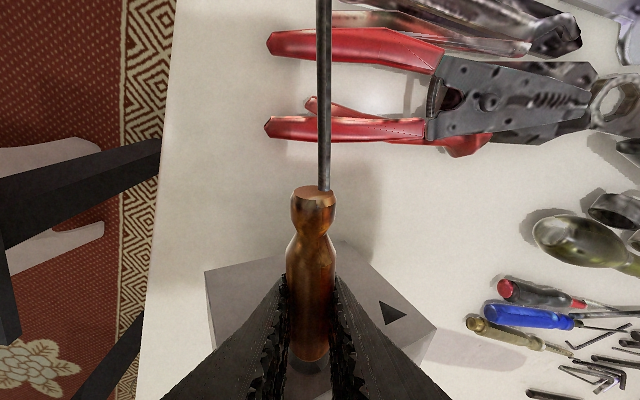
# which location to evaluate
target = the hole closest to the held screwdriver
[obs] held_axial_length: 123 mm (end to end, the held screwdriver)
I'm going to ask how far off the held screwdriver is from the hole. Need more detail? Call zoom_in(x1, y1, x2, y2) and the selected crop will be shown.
zoom_in(150, 140, 410, 400)
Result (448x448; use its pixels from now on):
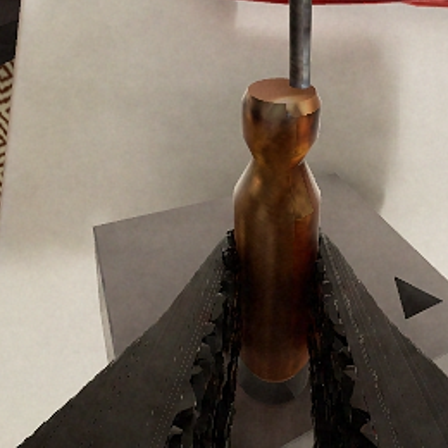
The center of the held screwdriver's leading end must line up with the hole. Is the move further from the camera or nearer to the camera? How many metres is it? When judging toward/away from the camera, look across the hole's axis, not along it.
further, 0.0003 m
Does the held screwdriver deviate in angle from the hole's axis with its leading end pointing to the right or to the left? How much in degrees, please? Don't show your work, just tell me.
right, 5°
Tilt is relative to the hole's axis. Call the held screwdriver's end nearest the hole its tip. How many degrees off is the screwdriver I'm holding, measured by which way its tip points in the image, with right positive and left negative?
5°
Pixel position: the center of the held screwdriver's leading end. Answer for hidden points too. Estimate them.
[274, 351]
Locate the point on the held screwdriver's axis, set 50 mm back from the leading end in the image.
[278, 172]
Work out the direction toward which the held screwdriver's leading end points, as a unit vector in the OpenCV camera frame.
[-0.03, 0.92, 0.40]
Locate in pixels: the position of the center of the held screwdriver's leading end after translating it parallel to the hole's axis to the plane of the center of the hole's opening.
[272, 364]
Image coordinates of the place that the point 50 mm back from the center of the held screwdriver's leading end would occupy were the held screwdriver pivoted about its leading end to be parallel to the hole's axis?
[303, 174]
